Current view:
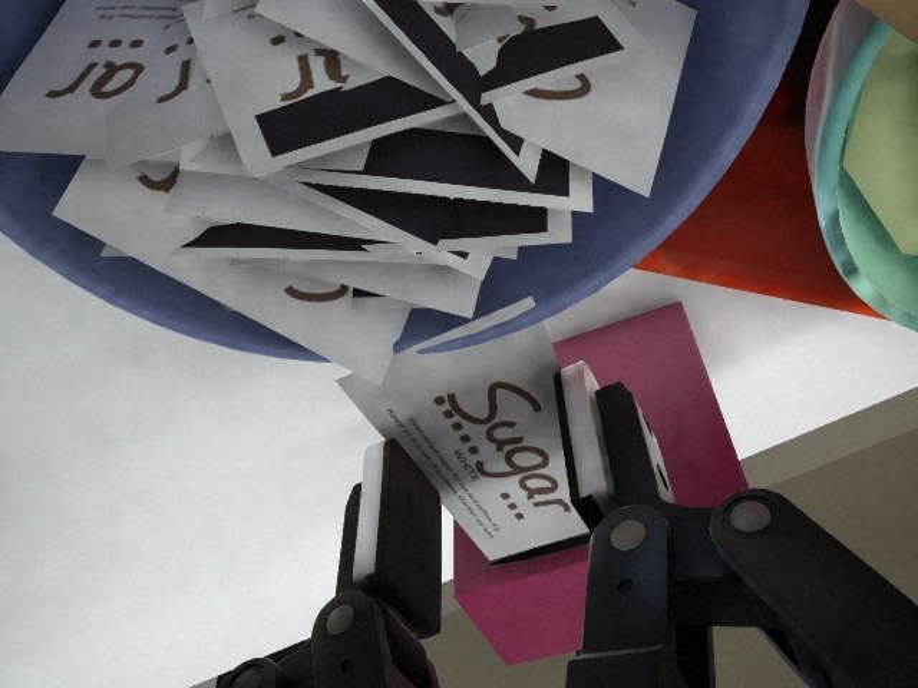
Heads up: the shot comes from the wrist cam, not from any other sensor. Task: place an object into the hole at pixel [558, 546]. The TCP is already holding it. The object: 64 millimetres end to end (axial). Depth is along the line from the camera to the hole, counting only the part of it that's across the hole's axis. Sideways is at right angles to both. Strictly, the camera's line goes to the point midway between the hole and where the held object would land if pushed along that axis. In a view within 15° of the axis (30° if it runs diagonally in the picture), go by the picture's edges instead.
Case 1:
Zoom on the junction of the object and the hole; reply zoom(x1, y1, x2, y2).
zoom(330, 250, 760, 680)
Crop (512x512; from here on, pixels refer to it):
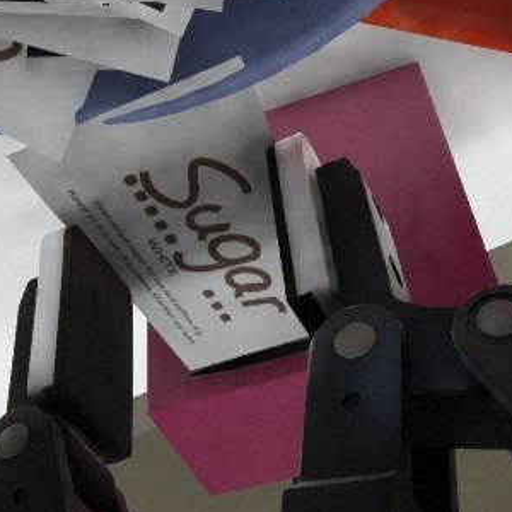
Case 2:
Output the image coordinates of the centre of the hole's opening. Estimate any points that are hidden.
(272, 353)
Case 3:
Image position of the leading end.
(267, 347)
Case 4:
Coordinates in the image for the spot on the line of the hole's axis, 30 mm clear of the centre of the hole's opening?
(219, 265)
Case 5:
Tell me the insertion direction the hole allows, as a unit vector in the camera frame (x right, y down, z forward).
[0.40, 0.70, 0.59]
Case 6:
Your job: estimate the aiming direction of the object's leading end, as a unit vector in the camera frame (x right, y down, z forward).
[0.44, 0.73, 0.53]
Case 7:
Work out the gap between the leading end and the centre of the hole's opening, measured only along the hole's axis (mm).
10.8 mm
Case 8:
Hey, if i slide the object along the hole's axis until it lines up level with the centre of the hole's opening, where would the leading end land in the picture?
(285, 377)
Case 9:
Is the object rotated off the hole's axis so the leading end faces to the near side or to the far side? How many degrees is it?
Near side, 4.2 deg
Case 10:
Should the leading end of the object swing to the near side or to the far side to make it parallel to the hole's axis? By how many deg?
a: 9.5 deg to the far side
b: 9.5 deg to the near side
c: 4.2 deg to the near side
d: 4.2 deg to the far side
d
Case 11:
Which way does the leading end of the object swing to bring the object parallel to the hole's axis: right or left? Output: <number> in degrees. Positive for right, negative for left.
-0.8
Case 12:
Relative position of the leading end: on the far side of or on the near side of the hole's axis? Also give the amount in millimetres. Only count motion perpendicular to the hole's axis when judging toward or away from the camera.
Near side, 6.8 mm
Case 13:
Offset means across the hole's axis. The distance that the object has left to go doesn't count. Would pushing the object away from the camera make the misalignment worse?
No
